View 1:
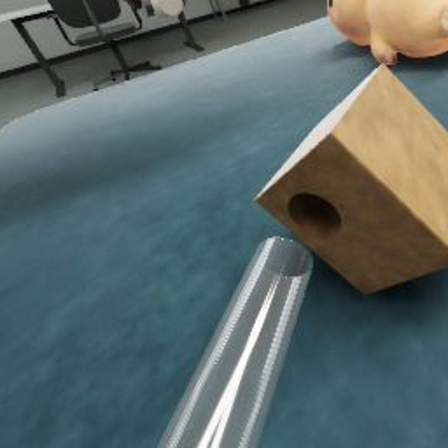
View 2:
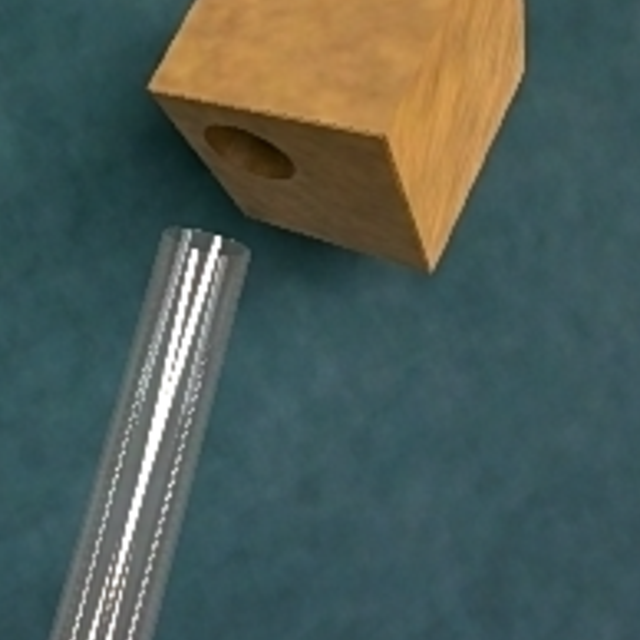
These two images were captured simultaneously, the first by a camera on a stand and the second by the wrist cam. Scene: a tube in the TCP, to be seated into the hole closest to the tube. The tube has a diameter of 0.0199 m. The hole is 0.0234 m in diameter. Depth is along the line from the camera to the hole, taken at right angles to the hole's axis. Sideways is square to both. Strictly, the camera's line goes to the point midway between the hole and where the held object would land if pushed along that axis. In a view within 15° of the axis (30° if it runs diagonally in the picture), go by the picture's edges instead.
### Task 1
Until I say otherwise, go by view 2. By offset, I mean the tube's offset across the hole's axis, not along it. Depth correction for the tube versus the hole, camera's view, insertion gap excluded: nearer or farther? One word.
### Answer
farther

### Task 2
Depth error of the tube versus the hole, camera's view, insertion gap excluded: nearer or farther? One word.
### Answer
nearer

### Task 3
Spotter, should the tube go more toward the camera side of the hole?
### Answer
No

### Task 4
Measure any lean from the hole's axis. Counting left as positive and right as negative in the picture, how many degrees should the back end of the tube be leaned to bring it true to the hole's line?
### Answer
11.9°

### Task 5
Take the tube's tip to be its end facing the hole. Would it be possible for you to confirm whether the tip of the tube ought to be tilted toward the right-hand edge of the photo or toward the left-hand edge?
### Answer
It ought to be tilted toward the right-hand edge.

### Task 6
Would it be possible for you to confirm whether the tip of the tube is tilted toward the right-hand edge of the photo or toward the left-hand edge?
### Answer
It is tilted toward the left-hand edge.
